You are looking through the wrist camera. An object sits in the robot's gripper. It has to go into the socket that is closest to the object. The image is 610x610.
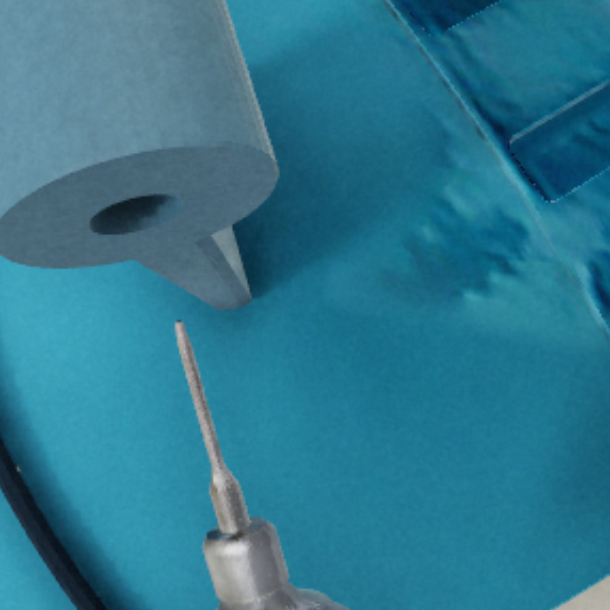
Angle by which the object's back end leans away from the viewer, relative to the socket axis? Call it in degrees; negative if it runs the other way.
14

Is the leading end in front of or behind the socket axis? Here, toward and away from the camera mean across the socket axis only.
in front

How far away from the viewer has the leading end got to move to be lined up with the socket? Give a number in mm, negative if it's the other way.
3.7

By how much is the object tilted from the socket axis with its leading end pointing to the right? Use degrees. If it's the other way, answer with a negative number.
-1

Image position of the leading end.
(177, 320)

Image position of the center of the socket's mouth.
(136, 215)

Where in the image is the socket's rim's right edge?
(183, 203)

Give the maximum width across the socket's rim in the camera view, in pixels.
97 px

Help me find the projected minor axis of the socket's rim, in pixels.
33 px

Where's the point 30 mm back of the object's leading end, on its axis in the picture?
(243, 555)

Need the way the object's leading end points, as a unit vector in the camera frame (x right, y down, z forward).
[-0.26, -0.96, -0.06]

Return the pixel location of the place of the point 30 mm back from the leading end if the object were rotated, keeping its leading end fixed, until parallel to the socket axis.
(243, 569)

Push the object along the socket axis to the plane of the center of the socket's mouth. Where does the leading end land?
(148, 201)
